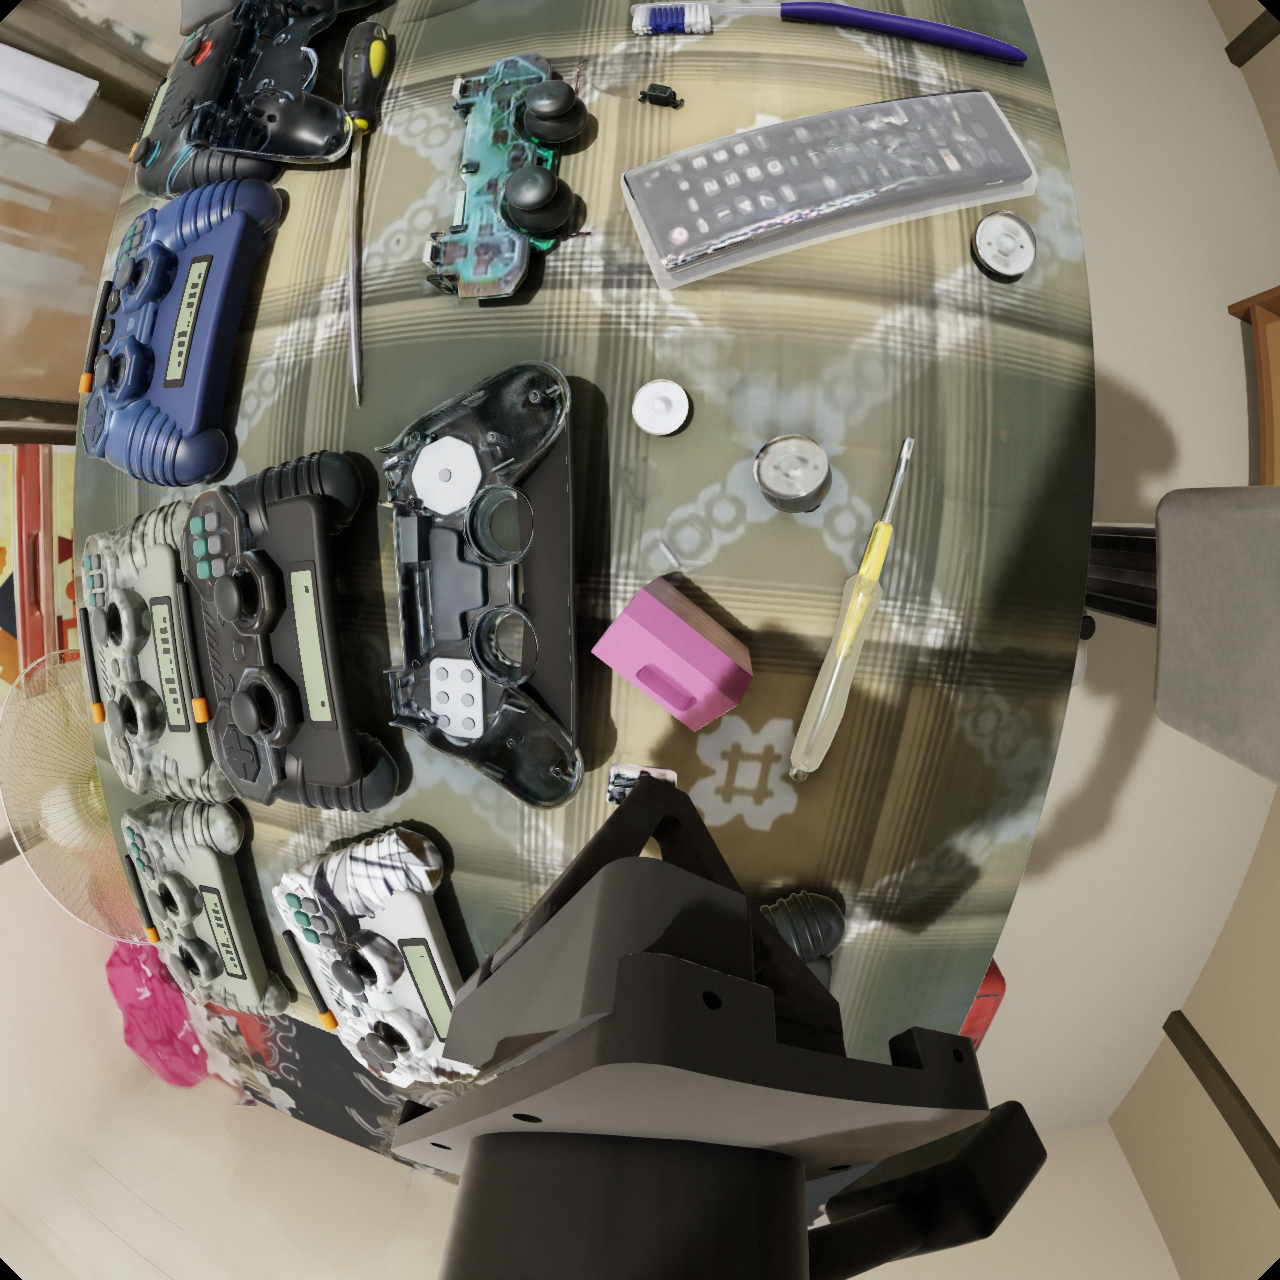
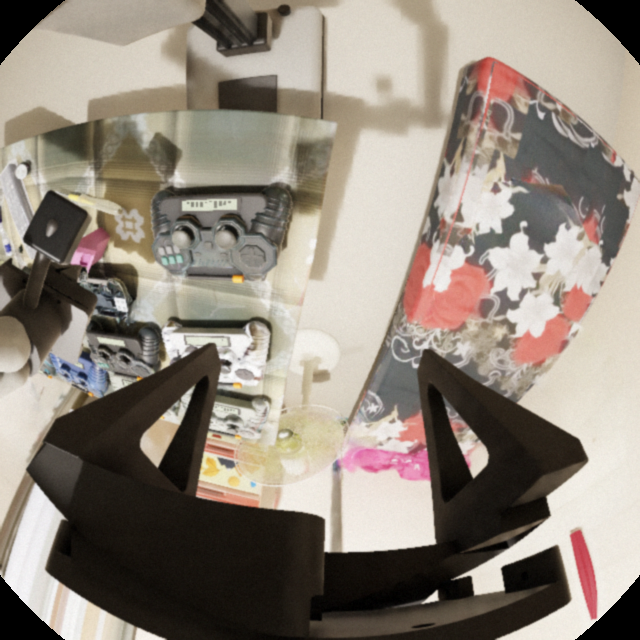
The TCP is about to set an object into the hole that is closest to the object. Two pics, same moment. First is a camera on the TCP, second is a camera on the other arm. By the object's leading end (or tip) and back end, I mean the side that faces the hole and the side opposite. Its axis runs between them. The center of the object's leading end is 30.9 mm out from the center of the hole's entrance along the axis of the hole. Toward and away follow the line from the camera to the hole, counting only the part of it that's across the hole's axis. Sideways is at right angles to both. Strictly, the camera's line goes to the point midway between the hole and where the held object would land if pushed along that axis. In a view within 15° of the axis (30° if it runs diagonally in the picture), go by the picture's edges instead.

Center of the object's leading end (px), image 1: (642, 776)
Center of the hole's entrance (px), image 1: (666, 687)
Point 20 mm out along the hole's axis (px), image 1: (636, 735)
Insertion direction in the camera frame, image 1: [0.47, -0.67, 0.58]
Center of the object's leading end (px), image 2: (83, 272)
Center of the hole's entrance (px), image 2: (85, 259)
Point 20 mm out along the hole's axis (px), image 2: (84, 270)
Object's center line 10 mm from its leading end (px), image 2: (81, 275)
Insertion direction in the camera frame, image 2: [-0.47, -0.80, 0.37]
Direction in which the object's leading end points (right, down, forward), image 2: [-0.50, -0.48, 0.72]
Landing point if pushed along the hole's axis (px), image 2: (84, 255)
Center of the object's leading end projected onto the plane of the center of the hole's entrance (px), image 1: (688, 698)
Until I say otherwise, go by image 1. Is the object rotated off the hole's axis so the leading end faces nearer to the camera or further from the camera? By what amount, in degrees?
Further, 15°
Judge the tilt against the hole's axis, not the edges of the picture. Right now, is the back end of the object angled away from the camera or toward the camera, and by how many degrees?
Toward the camera, 15 degrees
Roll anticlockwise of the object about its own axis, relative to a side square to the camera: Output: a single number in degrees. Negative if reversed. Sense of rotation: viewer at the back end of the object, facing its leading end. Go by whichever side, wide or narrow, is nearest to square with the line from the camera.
-7
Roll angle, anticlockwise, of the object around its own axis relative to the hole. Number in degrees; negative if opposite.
21
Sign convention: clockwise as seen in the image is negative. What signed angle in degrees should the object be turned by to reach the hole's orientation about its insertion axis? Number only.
-21
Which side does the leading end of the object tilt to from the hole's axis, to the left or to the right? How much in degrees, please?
Left, 23°
